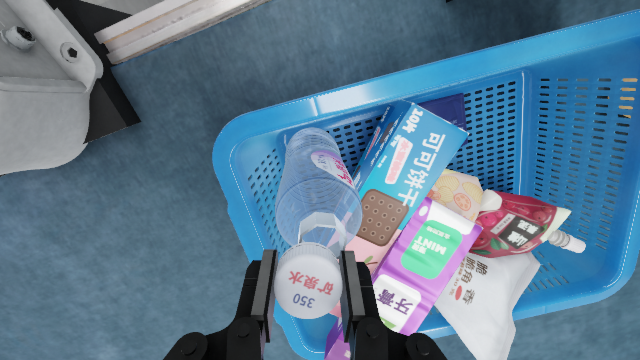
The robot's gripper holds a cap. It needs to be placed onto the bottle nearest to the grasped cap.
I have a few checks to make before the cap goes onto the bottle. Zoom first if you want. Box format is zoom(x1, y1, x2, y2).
zoom(250, 200, 370, 320)
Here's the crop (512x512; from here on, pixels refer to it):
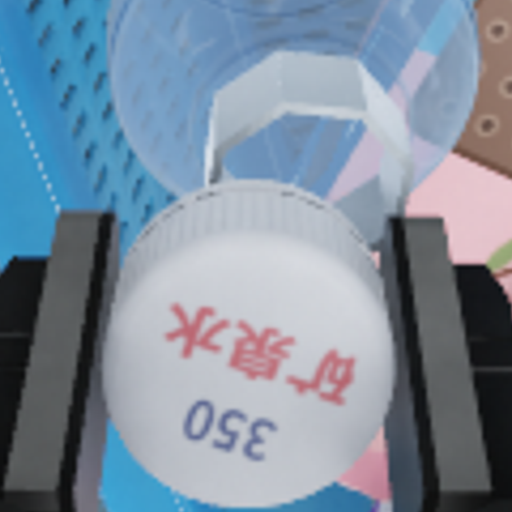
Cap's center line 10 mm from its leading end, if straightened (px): (251, 366)
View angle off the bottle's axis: 36°
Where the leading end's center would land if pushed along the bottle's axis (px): (248, 261)

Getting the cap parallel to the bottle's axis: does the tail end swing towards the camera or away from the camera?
Away

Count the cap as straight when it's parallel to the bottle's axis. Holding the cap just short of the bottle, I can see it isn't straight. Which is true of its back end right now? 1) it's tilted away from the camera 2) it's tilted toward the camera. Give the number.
2
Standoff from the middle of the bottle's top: 9 mm

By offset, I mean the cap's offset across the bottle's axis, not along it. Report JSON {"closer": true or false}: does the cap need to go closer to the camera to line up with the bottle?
{"closer": true}
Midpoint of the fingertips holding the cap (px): (249, 300)
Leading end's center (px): (249, 307)
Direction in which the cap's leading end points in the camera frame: [-0.04, -0.12, 0.99]
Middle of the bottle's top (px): (308, 193)
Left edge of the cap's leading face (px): (115, 317)
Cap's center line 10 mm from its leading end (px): (249, 346)
